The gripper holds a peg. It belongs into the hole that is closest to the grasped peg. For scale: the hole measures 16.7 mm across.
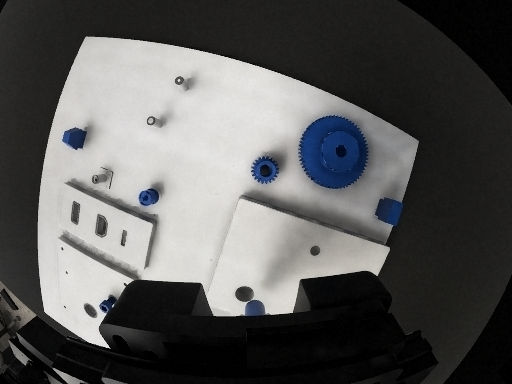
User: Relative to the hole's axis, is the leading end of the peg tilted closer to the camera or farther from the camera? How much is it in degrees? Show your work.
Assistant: Leading end at (254, 308)
10 mm back along its center line: (255, 313)
If it were straight, that would be at (255, 315)
The difference has a component of 2.3 px closer to the camera
At about 1.0 px/mm, that's 2.3 / 1.0 = 2.3 mm
Its tail end leans asin(2.3 / 10) = 13° that way, so its leading end points farther from the camera
Answer: Farther, 13 degrees
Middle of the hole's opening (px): (244, 294)
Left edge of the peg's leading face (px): (245, 308)
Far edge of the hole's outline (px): (244, 301)
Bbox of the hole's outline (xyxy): [235, 286, 254, 301]
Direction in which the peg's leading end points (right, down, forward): [-0.02, 0.12, 0.99]
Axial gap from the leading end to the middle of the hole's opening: 22.2 mm
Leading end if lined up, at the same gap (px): (244, 308)
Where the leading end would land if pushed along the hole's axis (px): (254, 294)
